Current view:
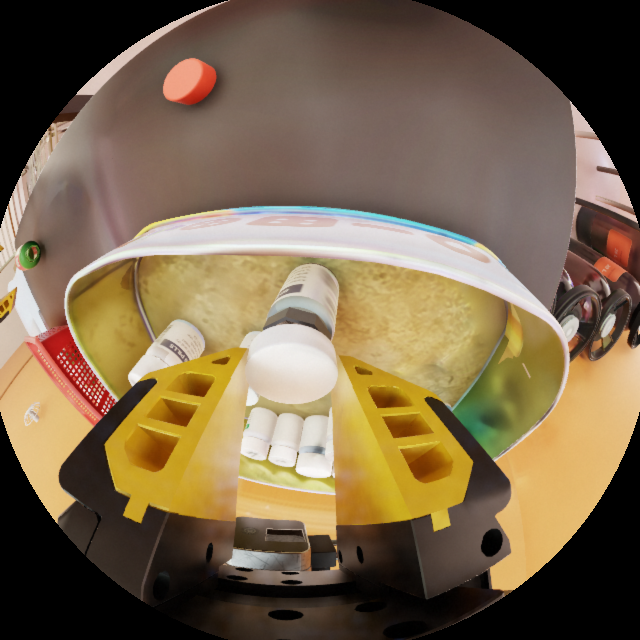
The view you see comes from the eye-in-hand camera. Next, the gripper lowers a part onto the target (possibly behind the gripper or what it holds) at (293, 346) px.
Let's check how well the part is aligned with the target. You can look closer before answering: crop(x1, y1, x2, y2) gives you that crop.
crop(240, 290, 370, 420)
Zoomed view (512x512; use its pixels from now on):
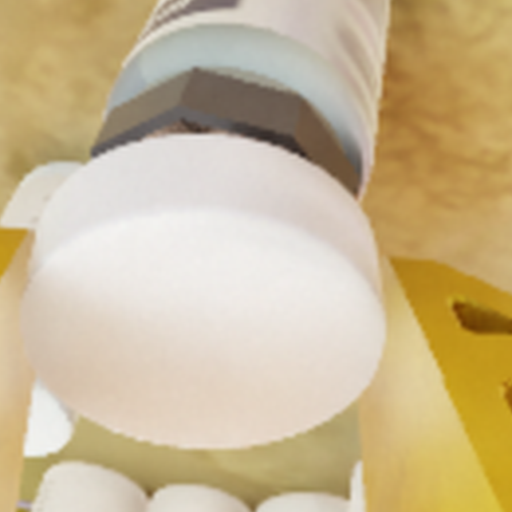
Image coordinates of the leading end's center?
(205, 266)
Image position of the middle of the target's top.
(212, 223)
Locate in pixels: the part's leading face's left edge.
(36, 234)
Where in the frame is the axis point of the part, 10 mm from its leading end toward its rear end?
(201, 346)
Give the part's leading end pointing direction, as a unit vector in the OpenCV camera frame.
[-0.06, -0.59, 0.80]
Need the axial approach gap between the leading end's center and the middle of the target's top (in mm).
4 mm
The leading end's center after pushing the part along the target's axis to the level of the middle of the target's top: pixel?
(213, 239)
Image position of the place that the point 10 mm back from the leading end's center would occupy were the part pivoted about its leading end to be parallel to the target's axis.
(182, 344)
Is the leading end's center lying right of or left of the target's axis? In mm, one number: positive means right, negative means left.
+1
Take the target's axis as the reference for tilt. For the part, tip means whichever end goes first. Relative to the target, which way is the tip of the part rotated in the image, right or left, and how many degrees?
Left, 10 degrees
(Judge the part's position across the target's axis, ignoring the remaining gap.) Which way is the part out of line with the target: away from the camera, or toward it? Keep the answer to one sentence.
It is out of line away from the camera.
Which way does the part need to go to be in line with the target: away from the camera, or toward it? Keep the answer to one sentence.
It needs to go toward the camera.
